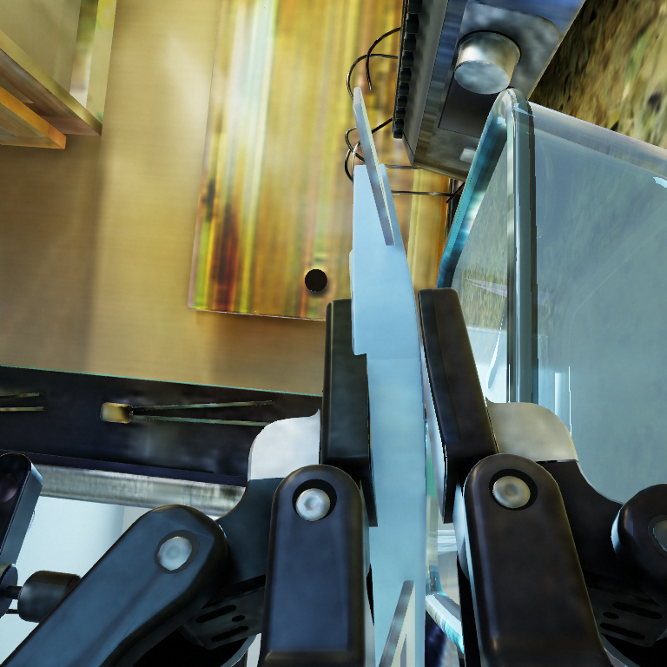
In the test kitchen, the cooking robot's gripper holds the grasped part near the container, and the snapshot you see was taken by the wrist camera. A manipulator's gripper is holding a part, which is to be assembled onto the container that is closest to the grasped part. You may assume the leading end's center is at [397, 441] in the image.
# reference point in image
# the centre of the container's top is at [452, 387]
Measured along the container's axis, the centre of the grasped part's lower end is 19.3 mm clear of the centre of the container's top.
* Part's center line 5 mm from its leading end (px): [383, 442]
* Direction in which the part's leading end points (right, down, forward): [1.00, -0.04, -0.06]
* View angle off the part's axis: 88 degrees
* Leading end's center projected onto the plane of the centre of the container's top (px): [453, 447]
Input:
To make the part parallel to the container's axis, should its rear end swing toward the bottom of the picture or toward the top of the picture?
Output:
Up
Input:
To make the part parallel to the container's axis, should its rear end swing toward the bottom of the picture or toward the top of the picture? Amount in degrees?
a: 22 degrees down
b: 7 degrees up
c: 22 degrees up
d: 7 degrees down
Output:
b
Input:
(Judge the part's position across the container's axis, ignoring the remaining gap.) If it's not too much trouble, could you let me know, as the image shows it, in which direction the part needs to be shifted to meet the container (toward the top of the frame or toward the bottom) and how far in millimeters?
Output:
Toward the top of the frame, 21.1 mm
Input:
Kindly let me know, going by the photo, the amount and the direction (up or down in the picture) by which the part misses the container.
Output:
Down, 21.1 mm
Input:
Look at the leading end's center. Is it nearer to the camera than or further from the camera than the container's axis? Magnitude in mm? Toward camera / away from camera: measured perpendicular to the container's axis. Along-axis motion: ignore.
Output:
Unclear from this view: probably between 17.0 mm nearer and 7.0 mm nearer. I'd look again from closer, or from another side.
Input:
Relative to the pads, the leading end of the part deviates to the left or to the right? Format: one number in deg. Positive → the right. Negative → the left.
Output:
88
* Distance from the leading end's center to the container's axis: 24.5 mm
